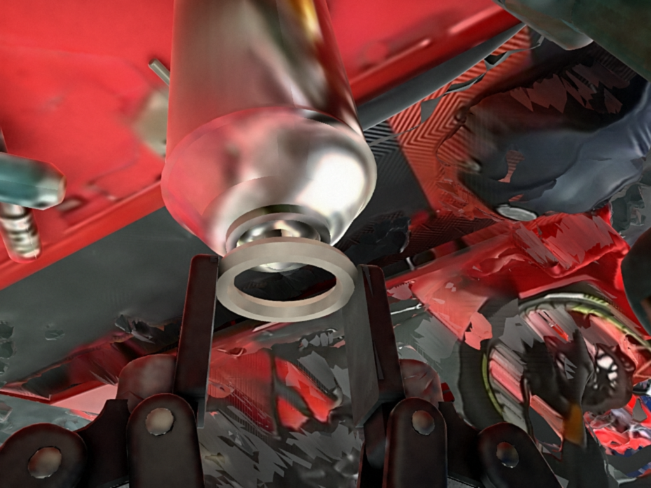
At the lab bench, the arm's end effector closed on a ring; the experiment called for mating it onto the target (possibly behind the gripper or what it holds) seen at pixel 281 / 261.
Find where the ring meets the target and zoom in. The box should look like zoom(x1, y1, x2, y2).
zoom(140, 160, 390, 410)
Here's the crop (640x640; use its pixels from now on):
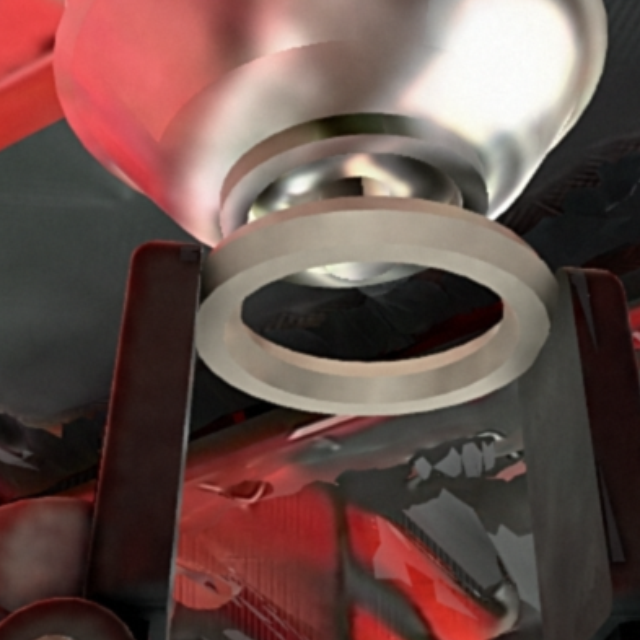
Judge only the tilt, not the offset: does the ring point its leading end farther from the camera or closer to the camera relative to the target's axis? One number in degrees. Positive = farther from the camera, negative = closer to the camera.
+1
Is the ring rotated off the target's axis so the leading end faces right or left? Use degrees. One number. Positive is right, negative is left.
+6
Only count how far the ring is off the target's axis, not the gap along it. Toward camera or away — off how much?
3.3 mm away from the camera.
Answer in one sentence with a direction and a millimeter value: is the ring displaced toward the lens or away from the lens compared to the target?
It is displaced 3.3 mm away from the lens.
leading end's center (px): (373, 295)
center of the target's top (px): (361, 260)
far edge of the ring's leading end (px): (382, 377)
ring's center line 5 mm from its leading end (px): (373, 335)
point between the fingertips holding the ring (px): (373, 294)
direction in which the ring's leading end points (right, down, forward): [-0.05, -0.82, 0.57]
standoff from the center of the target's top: 2.7 mm
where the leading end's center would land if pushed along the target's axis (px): (370, 274)
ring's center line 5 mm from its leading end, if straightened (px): (378, 335)
